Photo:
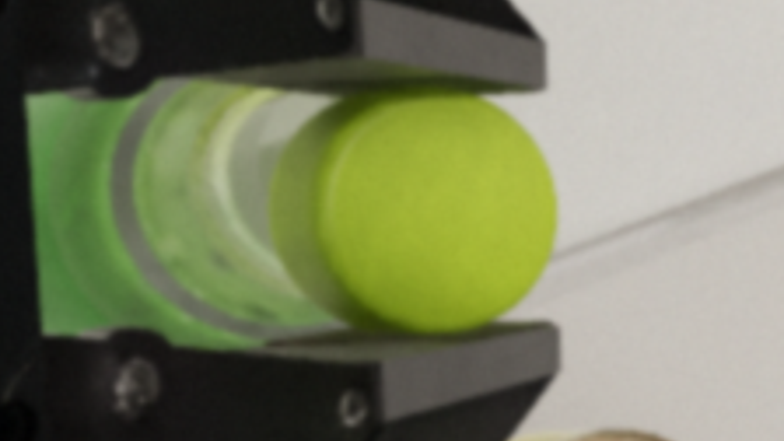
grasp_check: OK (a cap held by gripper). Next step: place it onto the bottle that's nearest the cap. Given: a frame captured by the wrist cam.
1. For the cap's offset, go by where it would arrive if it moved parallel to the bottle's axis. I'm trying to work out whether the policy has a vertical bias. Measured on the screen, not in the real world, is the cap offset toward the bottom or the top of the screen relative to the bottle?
Bottom

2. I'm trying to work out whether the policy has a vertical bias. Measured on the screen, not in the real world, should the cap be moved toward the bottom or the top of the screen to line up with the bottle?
Top

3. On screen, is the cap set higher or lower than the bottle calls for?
lower

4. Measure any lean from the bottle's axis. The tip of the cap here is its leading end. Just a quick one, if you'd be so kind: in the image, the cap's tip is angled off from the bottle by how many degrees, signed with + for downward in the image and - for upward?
-6°

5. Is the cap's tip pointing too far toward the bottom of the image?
No

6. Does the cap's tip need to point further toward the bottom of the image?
Yes

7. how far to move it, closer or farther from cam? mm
farther, 4 mm

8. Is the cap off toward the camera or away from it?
toward

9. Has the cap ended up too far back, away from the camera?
No
